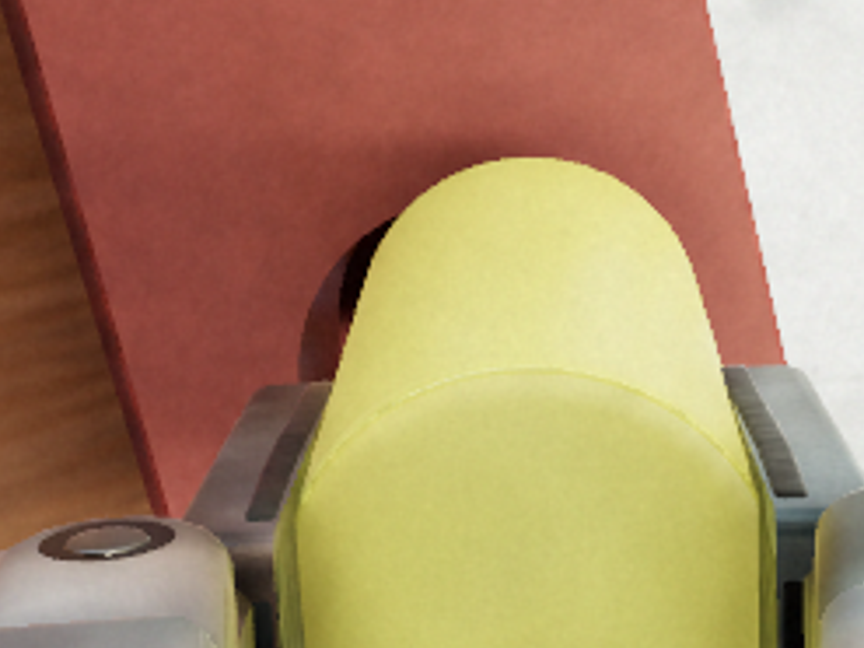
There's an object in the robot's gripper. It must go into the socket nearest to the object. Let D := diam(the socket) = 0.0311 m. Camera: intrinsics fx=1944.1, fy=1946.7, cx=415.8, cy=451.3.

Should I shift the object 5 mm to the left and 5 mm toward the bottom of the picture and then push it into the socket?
Not yet. Swing the object's back end 8 degrees toward the top of the picture, pivoting on its leading end. Then make that move, and slide it straight in.
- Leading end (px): (529, 324)
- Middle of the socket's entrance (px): (470, 373)
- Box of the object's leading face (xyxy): [361, 157, 699, 482]
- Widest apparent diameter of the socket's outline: 346 px
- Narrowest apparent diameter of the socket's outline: 339 px
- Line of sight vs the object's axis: 16 degrees
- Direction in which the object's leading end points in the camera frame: [0.06, -0.34, 0.94]
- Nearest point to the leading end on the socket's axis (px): (468, 381)
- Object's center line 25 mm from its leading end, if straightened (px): (527, 373)
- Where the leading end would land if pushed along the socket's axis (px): (529, 318)
